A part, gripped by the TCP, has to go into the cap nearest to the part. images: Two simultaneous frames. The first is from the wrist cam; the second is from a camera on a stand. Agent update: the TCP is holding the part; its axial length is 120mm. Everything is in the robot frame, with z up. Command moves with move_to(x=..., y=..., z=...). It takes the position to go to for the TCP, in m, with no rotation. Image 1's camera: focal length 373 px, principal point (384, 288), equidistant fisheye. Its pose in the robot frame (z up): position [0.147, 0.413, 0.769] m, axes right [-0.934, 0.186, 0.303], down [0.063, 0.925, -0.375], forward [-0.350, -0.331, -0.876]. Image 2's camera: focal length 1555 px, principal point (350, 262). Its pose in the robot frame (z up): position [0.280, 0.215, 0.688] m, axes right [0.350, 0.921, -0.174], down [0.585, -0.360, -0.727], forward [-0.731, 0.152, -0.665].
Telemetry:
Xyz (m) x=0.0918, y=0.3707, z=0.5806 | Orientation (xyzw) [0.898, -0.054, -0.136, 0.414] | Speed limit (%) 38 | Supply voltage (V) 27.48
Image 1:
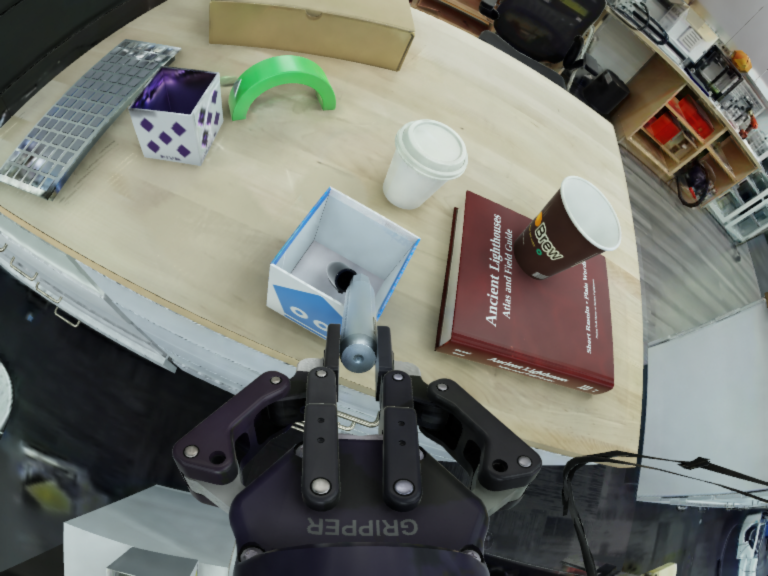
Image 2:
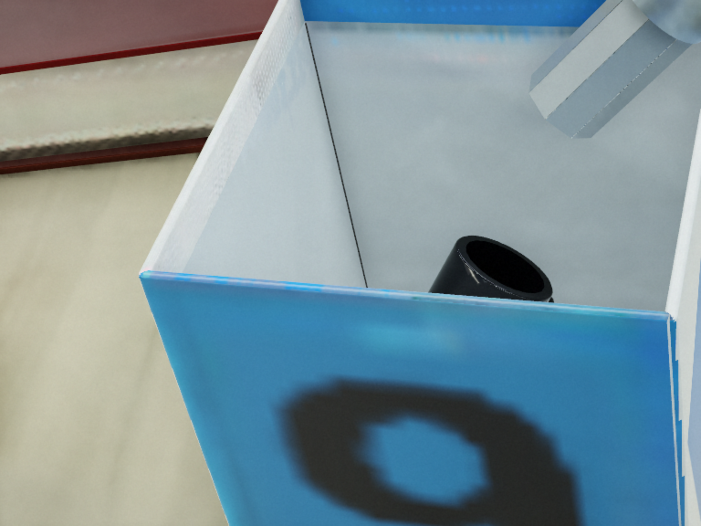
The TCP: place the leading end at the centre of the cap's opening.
move_to(x=0.0928, y=0.3546, z=0.5476)

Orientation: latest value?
[0.898, -0.054, -0.136, 0.414]

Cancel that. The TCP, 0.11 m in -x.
move_to(x=-0.0182, y=0.3707, z=0.5806)
